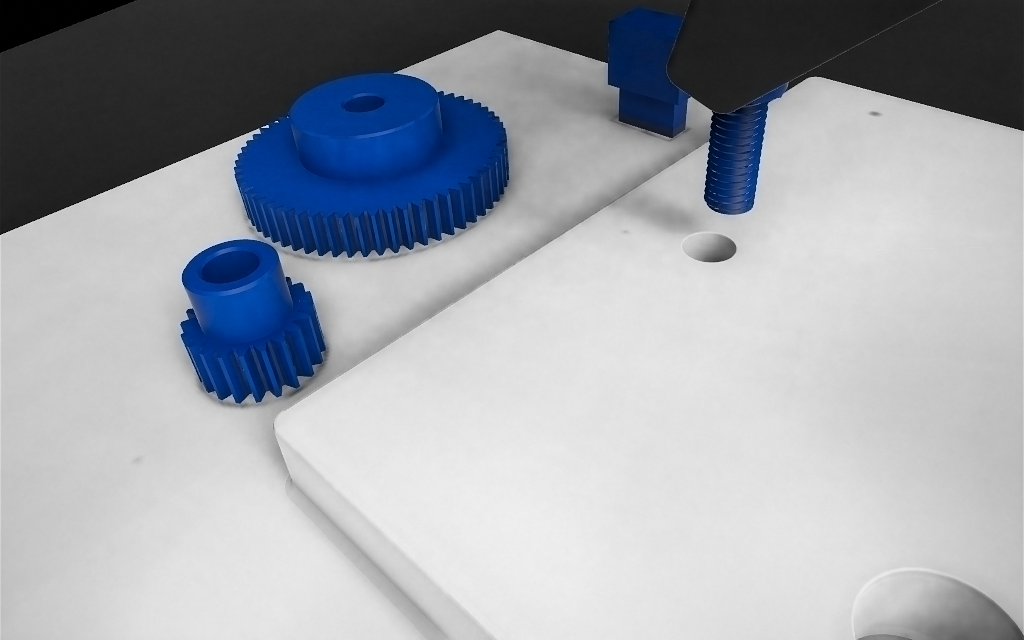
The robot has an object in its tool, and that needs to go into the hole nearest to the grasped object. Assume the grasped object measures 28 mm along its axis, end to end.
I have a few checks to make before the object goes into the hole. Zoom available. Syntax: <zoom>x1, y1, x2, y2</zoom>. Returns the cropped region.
<zoom>610, 60, 850, 300</zoom>
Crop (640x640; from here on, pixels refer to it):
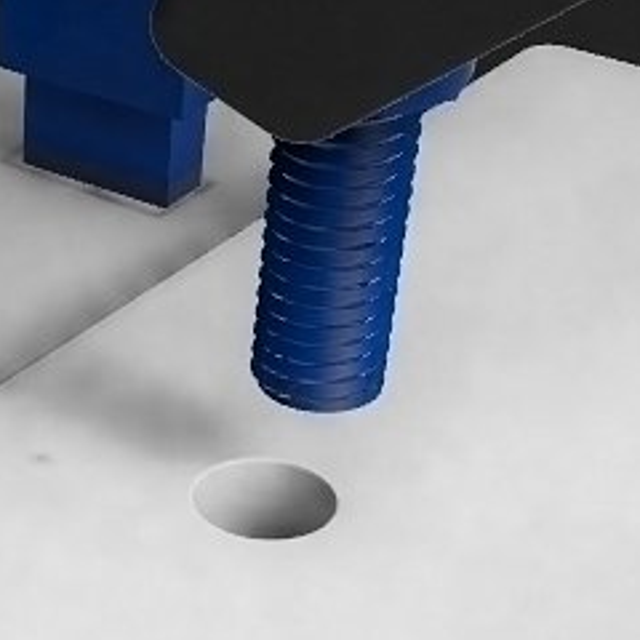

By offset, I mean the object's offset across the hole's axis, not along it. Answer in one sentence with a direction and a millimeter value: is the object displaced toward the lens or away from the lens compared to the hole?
It is displaced 1.1 mm away from the lens.

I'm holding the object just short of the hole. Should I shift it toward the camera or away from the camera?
I should shift it toward the camera.

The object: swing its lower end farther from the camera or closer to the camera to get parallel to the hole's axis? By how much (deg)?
1.1° closer

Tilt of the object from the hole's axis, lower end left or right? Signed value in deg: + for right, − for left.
0.6
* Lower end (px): (316, 377)
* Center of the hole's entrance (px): (264, 496)
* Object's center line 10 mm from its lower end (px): (333, 234)
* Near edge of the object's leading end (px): (312, 414)
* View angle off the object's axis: 57.8°
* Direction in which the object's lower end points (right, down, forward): [0.08, 0.75, 0.65]

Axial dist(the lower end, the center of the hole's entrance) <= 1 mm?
No
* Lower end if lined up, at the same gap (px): (277, 383)
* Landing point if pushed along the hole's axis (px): (301, 490)
